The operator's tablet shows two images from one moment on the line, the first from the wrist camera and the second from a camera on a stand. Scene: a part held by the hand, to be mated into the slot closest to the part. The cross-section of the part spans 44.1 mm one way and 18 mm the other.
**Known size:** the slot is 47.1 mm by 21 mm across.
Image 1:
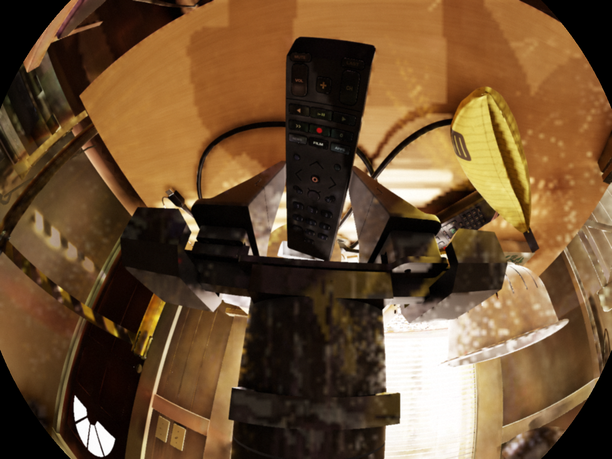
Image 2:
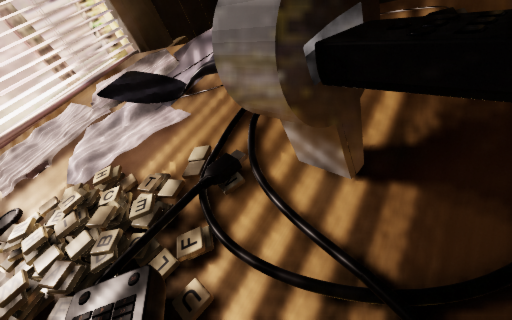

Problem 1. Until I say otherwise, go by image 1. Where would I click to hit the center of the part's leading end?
(310, 248)
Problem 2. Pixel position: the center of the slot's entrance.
(301, 252)
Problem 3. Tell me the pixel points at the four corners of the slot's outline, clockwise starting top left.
(281, 240), (325, 247), (323, 264), (277, 256)
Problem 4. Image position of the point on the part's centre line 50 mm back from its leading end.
(314, 213)
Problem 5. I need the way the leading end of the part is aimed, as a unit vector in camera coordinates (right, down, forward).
[-0.05, 0.64, 0.77]
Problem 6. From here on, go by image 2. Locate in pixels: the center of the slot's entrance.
(337, 42)
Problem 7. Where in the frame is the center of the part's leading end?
(343, 50)
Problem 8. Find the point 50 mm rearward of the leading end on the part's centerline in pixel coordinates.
(481, 50)
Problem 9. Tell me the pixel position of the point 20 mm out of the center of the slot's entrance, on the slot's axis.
(377, 41)
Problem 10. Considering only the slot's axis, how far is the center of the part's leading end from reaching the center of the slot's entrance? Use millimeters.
9 mm
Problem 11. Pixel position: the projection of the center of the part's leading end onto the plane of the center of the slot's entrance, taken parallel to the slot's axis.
(326, 50)
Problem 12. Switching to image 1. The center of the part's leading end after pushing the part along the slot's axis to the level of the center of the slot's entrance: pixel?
(310, 253)
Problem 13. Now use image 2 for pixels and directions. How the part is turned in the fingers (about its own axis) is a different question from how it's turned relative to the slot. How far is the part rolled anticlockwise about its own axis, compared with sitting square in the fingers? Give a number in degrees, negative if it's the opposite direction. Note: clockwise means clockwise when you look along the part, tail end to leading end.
-17.9
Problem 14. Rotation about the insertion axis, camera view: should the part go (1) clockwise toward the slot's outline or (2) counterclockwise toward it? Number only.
2
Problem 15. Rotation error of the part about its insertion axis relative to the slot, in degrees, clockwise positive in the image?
+12.5
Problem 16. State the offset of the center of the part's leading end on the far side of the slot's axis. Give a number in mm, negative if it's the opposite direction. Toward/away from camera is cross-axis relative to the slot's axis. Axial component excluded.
-8
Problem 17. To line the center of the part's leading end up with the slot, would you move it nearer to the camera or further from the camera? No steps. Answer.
Further
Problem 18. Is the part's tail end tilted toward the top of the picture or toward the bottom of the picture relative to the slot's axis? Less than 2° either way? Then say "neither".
neither
